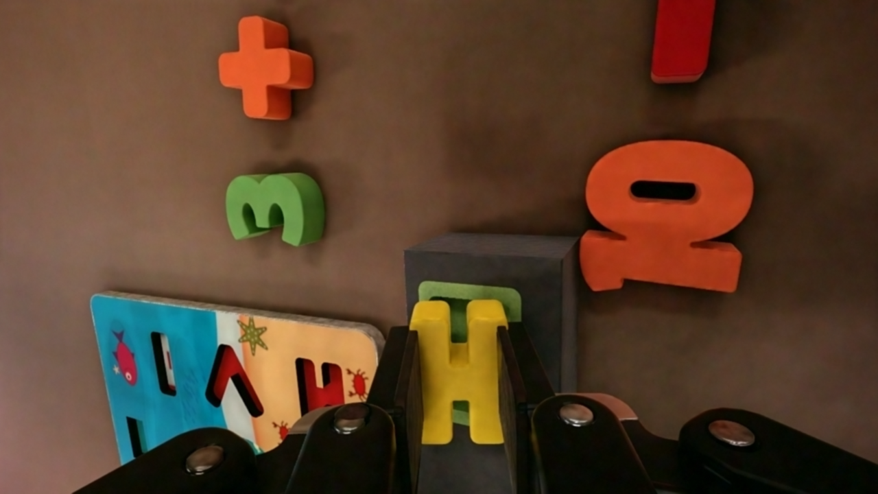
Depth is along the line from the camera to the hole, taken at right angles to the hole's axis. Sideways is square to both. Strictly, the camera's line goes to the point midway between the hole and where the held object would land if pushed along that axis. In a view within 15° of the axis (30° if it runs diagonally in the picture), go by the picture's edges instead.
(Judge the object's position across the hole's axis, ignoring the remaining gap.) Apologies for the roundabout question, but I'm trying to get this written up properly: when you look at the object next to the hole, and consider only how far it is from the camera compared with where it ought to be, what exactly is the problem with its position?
It's too close to the camera

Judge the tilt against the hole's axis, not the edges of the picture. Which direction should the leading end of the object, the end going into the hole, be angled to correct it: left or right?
right

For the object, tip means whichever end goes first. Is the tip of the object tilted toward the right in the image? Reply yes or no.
no

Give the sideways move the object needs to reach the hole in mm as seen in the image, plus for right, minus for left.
+1.6 mm
